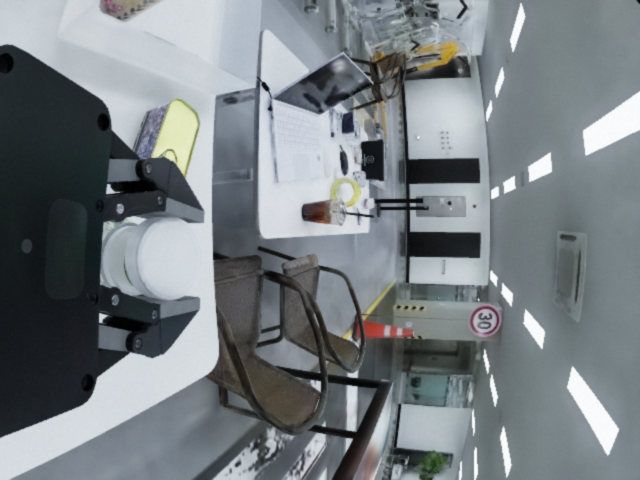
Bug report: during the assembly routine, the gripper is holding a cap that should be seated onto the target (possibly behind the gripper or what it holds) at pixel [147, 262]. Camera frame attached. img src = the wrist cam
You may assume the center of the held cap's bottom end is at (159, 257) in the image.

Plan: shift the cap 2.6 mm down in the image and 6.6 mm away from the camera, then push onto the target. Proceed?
No. Tilt the cap's tail end 8° away from the camera, pivoting on its leading end. Then make that move, and push it straight on.
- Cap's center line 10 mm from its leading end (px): (170, 258)
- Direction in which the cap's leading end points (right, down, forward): [-0.87, 0.00, 0.49]
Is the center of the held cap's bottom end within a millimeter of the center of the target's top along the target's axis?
No
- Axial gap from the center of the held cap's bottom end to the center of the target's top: 17.7 mm
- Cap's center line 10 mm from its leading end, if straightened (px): (173, 258)
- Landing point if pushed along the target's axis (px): (138, 256)
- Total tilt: 8°
